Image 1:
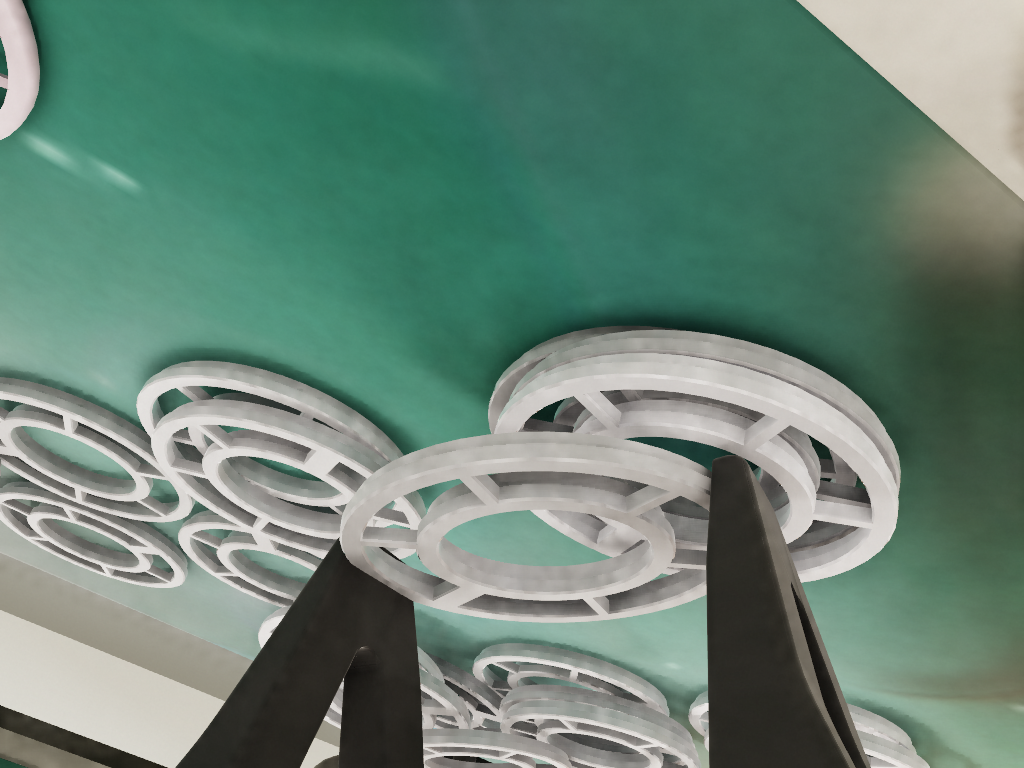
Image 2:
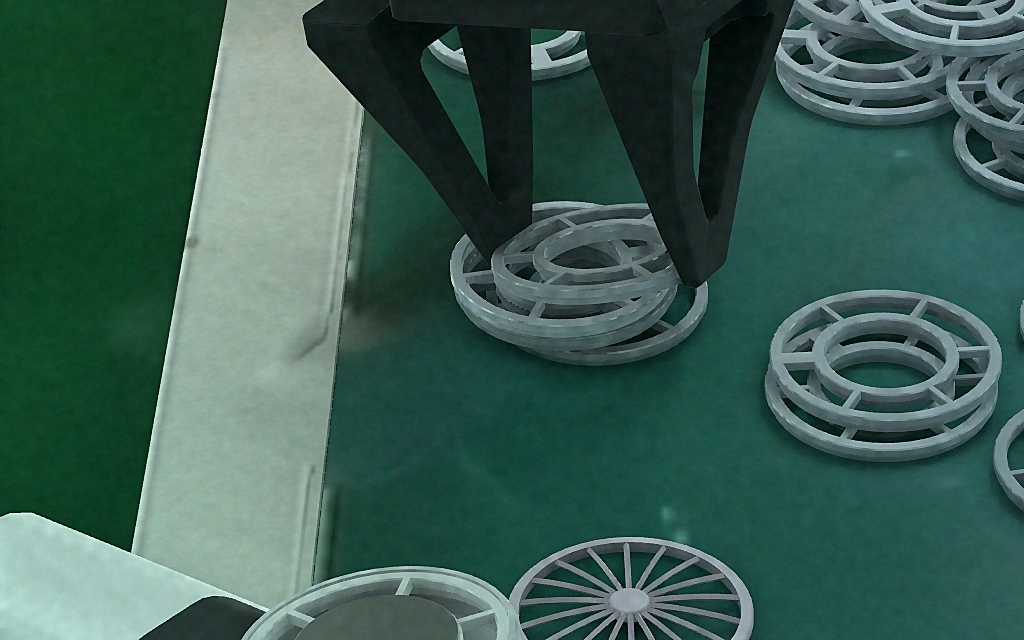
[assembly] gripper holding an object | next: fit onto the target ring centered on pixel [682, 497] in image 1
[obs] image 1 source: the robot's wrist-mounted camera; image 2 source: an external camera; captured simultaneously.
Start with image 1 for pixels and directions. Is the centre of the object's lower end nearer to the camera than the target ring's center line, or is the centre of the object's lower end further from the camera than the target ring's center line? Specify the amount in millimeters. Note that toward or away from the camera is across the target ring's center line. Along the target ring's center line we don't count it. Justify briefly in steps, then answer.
Image 1: leading end at [545, 524], target ring at [682, 497]
Image 2: leading end at [606, 263], target ring at [562, 260]
Let g be the gap along the axis, d the offset away from image 1's camera, and s the offset to the right in image 1
s ≈ -16.7 mm
In image 1 it looks 7.1 mm out along the axis: 0.88 g + 0.47 d + 0.03 s = 7.1
In image 2 it looks 10.2 mm across the axis (right is positive): 0.85 d - 0.52 s = 10.2
Solving: g = 7.7 mm, d = 1.8 mm
=> Further, 1.8 mm

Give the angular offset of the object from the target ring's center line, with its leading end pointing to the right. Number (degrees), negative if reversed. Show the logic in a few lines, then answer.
Leading end at [545, 524]
10 mm back along its center line: [544, 598]
If it were straight, that would be at [525, 595]
The difference has a component of 18.6 px to the right
At about 7.96 px/mm, that's 18.6 / 7.96 = 2.3 mm
Its back end leans asin(2.3 / 10) = 13° that way, so its leading end points to the left
=> -13
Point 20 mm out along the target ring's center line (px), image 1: [655, 642]
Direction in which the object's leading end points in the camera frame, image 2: [0.14, 0.92, 0.37]
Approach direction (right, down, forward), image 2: [0.03, 0.83, 0.56]
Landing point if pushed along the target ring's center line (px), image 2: [607, 291]
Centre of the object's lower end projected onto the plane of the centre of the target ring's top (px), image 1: [558, 474]
